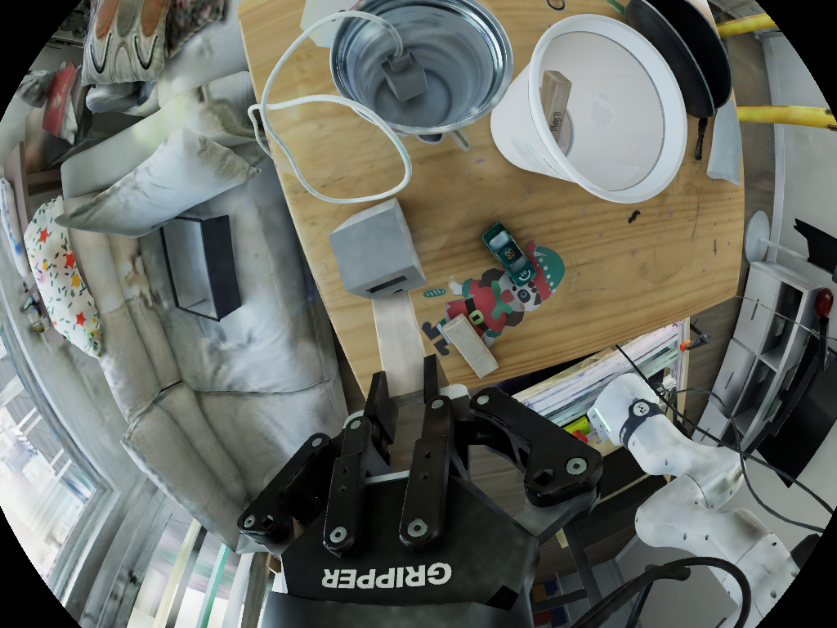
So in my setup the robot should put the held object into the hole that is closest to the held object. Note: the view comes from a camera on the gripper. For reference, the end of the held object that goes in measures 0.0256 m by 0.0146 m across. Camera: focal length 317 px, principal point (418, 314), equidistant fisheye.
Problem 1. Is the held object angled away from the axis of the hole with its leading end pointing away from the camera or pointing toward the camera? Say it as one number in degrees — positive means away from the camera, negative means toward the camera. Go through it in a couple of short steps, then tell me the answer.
If it were straight, the held object would be seen about 81° from end-on
It's seen about 45° from end-on
Its rear end leans 81 - 45 = 36° toward the camera, so its leading end points away from the camera
Answer: 36
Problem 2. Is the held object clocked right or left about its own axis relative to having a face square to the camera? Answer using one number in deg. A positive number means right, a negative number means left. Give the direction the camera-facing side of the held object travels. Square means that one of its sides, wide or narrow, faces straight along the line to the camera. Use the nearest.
-4
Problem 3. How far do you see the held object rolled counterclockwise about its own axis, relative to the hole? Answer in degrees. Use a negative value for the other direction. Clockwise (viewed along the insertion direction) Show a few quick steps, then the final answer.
Across its leading end, its midline runs from (374, 305) to (409, 296)
Matched to the hole, that would run from (375, 307) to (409, 294)
So it's rolled about 10° clockwise
Answer: -10
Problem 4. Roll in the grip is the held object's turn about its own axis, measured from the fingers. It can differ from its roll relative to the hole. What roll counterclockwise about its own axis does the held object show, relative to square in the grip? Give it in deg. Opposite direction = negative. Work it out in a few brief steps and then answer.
Across its leading end, its midline runs from (374, 305) to (409, 296)
Square in the fingers, that would run from (375, 307) to (409, 293)
So it's rolled about 11° clockwise
Answer: -11
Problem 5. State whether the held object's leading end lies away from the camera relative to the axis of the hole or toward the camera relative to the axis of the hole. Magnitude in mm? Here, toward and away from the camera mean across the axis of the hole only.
Unclear from this view: somewhere between 1.0 mm away and 15.0 mm away. I'd look again from closer, or from another side.
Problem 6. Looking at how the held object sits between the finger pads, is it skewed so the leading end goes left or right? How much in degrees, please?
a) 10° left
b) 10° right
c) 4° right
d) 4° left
d
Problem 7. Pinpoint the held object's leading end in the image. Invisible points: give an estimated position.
(391, 300)
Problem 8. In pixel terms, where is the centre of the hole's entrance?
(386, 284)
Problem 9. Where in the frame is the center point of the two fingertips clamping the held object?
(411, 378)
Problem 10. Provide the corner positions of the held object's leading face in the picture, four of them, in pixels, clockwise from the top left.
(371, 298), (408, 288), (411, 303), (376, 312)
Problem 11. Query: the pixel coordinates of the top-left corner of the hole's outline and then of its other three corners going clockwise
(365, 290), (403, 275), (407, 279), (371, 293)
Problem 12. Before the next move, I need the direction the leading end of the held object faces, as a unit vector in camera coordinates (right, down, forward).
[-0.20, -0.72, 0.67]
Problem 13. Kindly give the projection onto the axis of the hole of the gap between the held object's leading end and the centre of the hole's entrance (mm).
9.3 mm
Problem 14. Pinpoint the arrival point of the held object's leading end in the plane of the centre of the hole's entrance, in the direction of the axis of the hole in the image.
(387, 288)
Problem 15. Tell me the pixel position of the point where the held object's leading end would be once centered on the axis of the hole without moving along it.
(391, 297)
